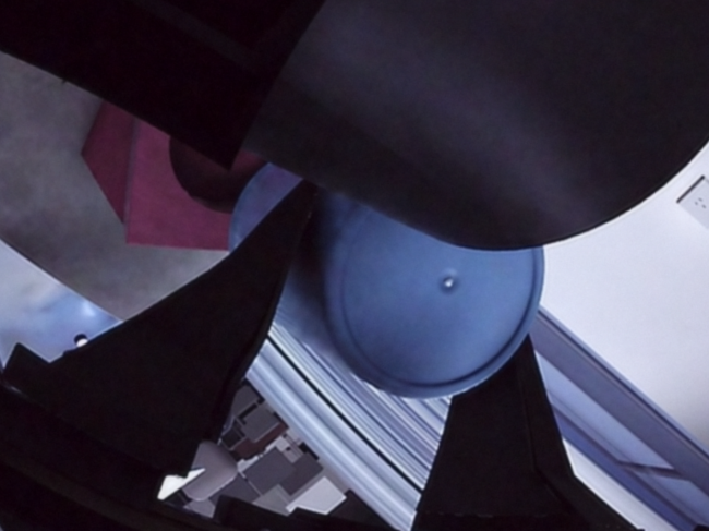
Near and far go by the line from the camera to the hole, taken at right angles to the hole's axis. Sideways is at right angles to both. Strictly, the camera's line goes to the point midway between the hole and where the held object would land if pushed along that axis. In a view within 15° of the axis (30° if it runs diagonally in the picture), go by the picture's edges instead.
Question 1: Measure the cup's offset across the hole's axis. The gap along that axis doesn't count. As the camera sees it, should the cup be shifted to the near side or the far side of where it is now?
the near side

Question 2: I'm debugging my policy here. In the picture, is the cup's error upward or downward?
Downward

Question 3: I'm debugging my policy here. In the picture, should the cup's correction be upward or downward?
Upward

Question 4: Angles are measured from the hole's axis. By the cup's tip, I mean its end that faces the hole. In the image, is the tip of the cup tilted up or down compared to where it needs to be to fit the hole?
down

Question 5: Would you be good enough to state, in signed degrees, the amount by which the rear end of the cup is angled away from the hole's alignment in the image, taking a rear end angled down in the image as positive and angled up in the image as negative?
-4.7°

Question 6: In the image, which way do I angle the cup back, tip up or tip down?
Tip up

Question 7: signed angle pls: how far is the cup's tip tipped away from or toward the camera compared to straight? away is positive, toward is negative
+16.4°

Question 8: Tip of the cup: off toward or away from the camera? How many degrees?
Away, 16.4°

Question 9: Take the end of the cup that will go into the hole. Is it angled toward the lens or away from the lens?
Away from the lens
